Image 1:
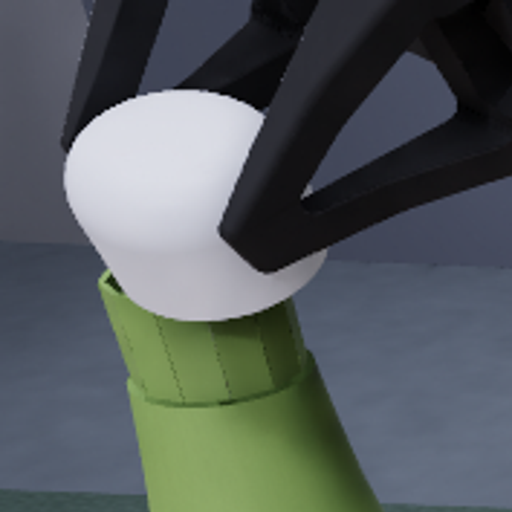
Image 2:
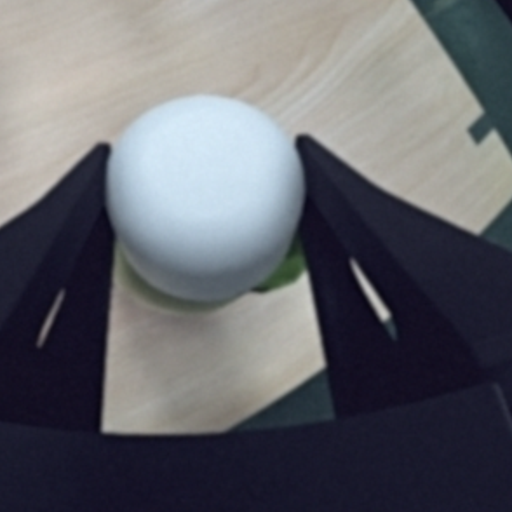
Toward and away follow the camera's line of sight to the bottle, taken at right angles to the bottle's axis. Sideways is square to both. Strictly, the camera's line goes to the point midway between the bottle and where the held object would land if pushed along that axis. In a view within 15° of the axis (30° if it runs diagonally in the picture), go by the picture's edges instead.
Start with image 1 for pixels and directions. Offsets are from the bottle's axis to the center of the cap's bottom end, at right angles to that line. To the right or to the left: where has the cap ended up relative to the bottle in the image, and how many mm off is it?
To the right, 7 mm

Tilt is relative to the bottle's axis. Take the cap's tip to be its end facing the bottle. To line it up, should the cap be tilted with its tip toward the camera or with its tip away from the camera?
Tilt it 20° with its tip toward the camera.

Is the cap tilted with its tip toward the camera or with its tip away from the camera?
It's tilted 20° with its tip away from the camera.

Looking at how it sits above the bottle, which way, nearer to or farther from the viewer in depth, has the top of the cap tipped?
Toward the viewer

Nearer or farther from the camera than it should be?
nearer

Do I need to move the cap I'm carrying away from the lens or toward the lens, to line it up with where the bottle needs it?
I need to move it away from the lens.

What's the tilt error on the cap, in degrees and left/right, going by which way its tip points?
10° right

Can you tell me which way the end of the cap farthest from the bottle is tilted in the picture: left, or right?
Left

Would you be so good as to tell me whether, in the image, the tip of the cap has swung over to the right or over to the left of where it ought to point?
It has swung 10° over to the right.
